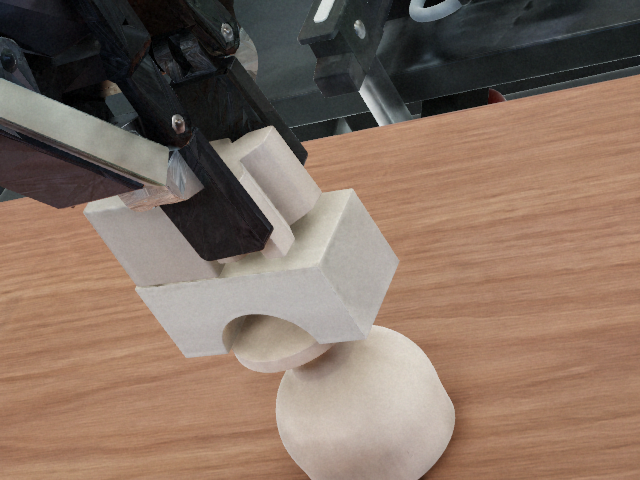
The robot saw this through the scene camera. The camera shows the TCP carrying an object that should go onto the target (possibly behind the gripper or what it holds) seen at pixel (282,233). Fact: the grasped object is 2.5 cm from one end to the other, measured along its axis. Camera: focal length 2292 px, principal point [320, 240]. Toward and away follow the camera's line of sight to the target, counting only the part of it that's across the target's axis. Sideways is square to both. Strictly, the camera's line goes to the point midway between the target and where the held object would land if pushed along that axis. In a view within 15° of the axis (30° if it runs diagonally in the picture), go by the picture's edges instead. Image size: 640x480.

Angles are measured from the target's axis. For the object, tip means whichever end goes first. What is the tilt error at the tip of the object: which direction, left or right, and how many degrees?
Right, 3.2°
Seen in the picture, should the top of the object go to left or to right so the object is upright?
right
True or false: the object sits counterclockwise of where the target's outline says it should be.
False.
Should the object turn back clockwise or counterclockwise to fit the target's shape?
counterclockwise
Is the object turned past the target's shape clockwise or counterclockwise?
clockwise
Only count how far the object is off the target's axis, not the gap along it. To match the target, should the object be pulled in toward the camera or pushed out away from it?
Pushed out
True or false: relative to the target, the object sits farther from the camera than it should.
False
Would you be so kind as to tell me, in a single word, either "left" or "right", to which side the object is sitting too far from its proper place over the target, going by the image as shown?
left
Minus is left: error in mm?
-1.7 mm
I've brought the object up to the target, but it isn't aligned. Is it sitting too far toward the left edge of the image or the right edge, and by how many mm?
The left edge, 1.7 mm
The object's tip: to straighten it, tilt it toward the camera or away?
Away, by 2.5°.
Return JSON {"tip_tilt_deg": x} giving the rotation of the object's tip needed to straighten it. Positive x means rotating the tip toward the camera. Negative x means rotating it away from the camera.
{"tip_tilt_deg": -2.5}
